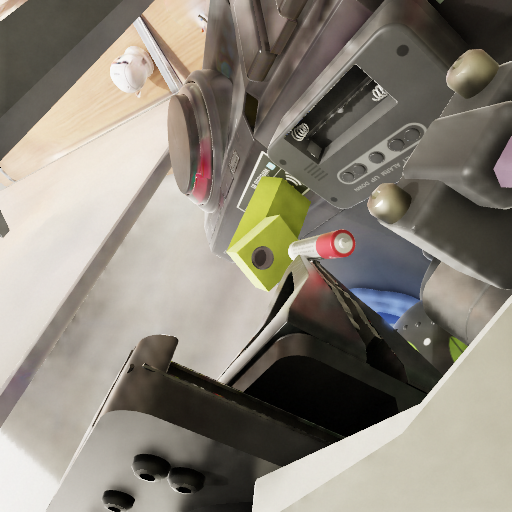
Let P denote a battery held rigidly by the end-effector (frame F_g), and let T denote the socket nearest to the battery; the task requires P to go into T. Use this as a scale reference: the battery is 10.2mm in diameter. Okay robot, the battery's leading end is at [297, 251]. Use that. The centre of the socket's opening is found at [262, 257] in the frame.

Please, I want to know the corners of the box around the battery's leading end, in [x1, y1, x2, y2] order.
[287, 241, 307, 262]

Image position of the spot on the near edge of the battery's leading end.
[287, 250]

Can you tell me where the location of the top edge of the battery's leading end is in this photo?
[298, 241]

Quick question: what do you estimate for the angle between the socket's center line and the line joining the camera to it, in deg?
20

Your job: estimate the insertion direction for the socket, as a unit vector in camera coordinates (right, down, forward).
[-0.31, -0.04, 0.95]

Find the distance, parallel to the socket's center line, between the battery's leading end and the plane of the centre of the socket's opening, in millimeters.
27.5 mm

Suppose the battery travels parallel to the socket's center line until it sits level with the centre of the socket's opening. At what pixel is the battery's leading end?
[276, 250]

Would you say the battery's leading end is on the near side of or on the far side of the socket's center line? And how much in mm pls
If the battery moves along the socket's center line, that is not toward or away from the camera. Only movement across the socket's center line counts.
7.9 mm to the far side

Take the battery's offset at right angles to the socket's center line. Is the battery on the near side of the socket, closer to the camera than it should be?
No

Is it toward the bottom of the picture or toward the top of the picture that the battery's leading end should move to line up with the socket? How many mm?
4.9 mm down

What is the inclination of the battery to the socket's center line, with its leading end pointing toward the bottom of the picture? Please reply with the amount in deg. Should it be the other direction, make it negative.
5

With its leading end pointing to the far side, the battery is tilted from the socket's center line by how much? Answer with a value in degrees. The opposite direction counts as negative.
3

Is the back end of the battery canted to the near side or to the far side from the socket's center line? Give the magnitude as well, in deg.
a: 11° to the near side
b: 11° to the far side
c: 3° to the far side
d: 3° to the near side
d
